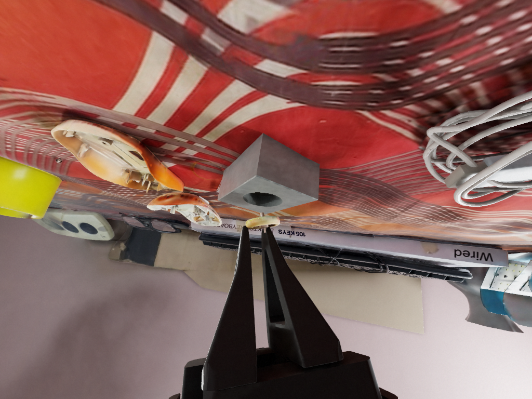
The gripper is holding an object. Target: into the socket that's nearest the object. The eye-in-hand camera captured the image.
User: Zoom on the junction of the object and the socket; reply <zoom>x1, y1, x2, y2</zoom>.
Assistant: <zoom>220, 160, 320, 260</zoom>
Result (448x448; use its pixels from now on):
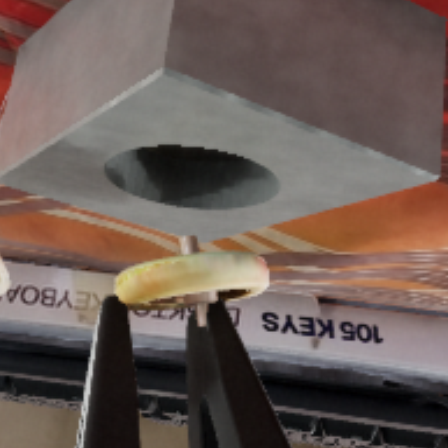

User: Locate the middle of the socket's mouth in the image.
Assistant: (191, 180)

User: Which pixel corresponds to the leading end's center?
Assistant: (188, 237)

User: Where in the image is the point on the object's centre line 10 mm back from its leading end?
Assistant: (195, 300)

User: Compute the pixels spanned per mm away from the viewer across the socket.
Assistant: 2.1

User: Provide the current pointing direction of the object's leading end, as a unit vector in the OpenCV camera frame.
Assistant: [-0.12, -0.96, 0.24]

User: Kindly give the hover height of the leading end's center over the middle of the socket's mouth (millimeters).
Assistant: 6.5 mm

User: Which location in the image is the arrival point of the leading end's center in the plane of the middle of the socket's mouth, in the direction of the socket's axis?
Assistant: (194, 198)

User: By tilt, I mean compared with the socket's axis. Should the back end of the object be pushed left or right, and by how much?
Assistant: Left, 15°

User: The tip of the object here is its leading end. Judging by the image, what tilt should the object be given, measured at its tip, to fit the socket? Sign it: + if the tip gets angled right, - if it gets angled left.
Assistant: 15°

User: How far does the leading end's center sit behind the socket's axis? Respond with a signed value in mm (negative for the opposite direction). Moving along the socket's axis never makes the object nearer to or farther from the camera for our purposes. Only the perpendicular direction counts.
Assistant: 8.6

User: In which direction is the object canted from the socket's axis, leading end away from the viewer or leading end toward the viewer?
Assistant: toward

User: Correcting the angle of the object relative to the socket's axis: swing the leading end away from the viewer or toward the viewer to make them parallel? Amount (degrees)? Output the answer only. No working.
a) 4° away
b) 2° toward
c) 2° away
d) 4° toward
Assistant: a

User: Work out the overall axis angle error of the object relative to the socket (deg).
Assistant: 15°
